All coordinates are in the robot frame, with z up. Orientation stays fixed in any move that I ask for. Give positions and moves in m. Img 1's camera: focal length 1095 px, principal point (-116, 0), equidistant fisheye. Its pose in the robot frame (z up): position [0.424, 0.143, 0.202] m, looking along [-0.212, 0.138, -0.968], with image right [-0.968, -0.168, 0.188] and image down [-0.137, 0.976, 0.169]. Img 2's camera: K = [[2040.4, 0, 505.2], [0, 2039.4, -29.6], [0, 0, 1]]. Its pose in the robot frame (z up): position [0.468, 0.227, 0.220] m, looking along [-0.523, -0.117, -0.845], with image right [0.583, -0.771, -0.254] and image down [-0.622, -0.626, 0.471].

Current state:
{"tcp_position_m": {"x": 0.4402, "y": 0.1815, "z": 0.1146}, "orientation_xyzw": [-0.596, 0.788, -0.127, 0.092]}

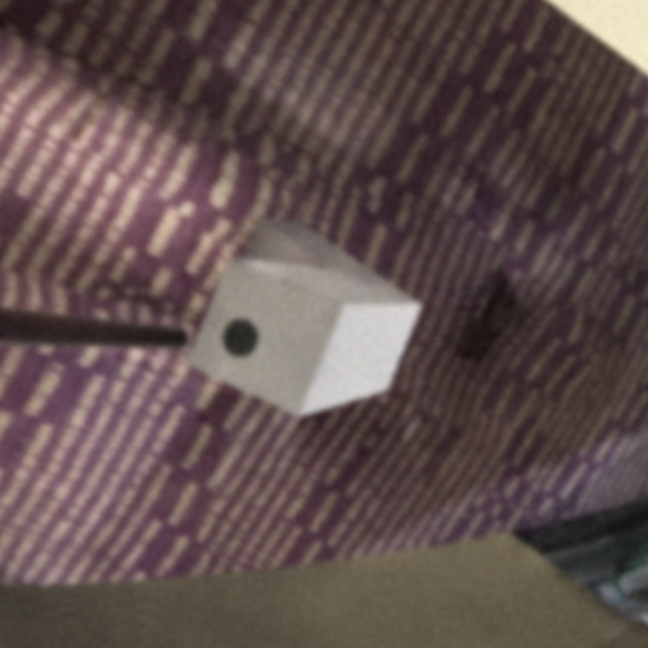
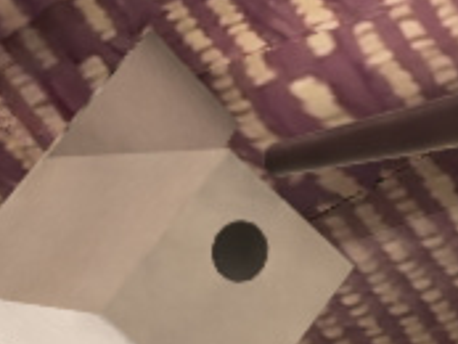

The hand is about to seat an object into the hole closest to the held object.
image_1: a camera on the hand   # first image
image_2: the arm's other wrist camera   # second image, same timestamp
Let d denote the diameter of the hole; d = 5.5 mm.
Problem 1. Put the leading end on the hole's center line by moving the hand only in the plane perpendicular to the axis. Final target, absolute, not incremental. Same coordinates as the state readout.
{"x": 0.4346, "y": 0.1782, "z": 0.1214}
